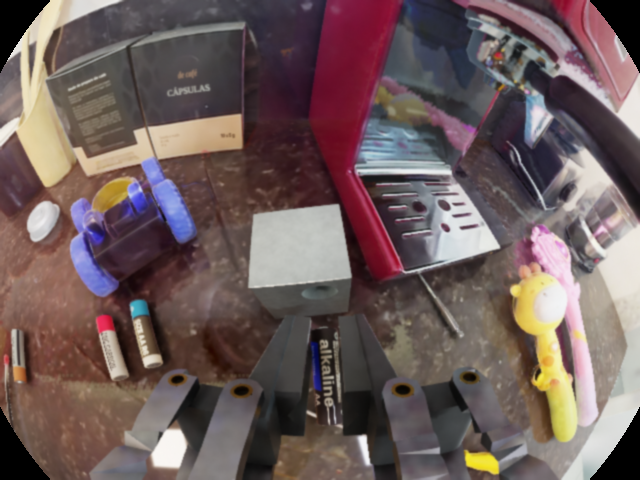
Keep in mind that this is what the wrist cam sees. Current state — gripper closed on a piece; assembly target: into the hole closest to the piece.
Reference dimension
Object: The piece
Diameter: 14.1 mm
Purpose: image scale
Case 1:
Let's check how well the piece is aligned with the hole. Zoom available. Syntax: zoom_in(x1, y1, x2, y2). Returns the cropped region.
zoom_in(220, 250, 400, 430)
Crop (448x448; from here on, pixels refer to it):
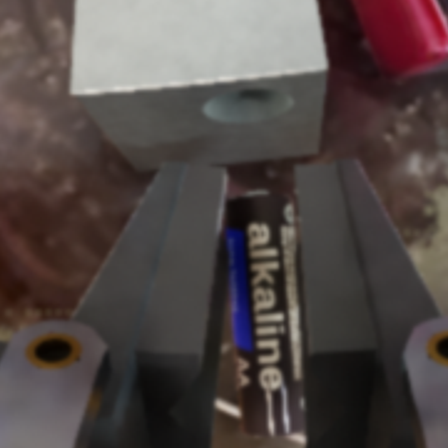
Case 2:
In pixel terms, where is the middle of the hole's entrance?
(247, 107)
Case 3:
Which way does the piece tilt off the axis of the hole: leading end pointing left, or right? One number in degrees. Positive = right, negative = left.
1
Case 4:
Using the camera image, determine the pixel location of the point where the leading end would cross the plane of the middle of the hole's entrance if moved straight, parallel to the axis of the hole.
(248, 106)
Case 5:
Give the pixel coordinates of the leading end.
(257, 192)
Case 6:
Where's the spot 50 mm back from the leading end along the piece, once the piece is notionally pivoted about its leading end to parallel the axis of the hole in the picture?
(281, 432)
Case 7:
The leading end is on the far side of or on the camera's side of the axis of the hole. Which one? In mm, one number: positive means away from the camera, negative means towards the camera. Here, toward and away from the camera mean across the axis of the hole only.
0
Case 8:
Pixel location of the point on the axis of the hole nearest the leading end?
(256, 193)
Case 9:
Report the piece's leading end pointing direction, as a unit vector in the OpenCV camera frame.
[-0.08, -0.87, 0.49]
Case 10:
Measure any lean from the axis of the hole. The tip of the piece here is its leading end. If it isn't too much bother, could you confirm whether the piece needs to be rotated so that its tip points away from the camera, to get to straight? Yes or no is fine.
Yes
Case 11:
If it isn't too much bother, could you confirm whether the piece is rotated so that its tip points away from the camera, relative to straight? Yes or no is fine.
No
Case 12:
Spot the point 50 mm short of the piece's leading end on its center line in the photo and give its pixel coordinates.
(277, 429)
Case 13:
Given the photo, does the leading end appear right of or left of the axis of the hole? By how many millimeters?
0 mm
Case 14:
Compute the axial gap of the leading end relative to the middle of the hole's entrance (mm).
20 mm
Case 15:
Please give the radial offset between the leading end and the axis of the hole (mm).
0 mm
